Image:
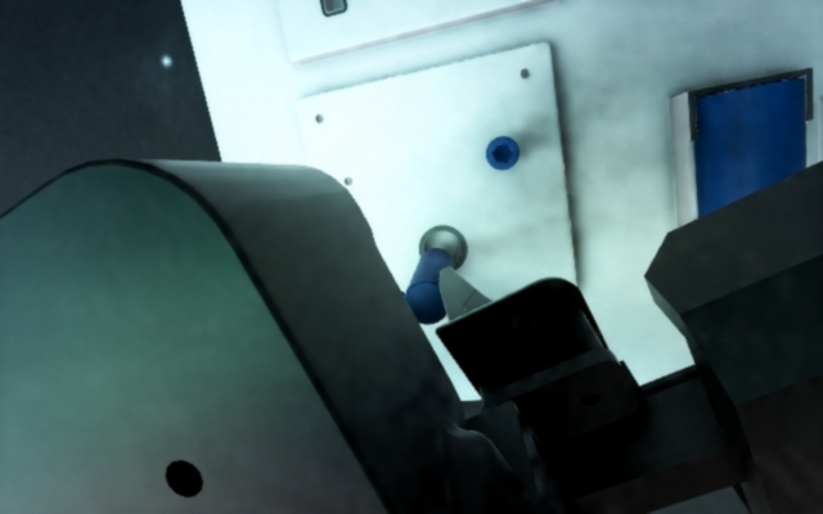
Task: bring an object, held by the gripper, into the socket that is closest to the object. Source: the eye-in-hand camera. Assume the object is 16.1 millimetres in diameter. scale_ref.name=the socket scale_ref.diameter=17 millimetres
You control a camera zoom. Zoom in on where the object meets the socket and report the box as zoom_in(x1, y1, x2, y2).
zoom_in(390, 200, 520, 330)
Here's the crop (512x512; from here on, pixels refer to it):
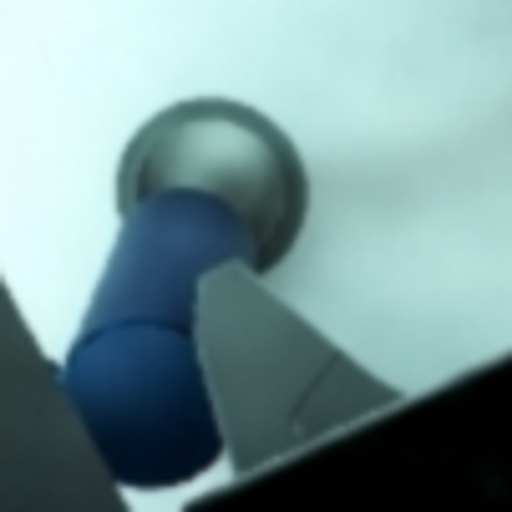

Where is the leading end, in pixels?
[185, 254]

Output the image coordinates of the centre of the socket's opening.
[210, 193]

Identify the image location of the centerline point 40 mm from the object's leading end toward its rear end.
[154, 372]

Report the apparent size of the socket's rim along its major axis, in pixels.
150 px

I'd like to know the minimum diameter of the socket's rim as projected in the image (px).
145 px

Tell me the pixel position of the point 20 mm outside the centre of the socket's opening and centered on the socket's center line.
[186, 234]

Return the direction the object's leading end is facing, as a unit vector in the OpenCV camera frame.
[0.12, -0.26, 0.96]

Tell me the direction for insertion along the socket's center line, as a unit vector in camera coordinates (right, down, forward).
[0.19, -0.23, 0.96]

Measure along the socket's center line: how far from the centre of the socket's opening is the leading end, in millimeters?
Hard to tell when looking along the axis: about 0 to 17 mm. A side view would help.

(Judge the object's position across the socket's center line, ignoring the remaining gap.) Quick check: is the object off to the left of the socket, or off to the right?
It's off to the left.

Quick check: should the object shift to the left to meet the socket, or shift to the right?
It should shift to the right.

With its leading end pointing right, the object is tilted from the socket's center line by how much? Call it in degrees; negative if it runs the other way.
-4

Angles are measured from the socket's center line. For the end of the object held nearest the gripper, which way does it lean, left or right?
right

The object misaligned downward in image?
Yes

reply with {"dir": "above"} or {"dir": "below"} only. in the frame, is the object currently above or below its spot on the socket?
{"dir": "below"}

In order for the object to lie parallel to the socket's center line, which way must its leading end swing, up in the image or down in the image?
Down
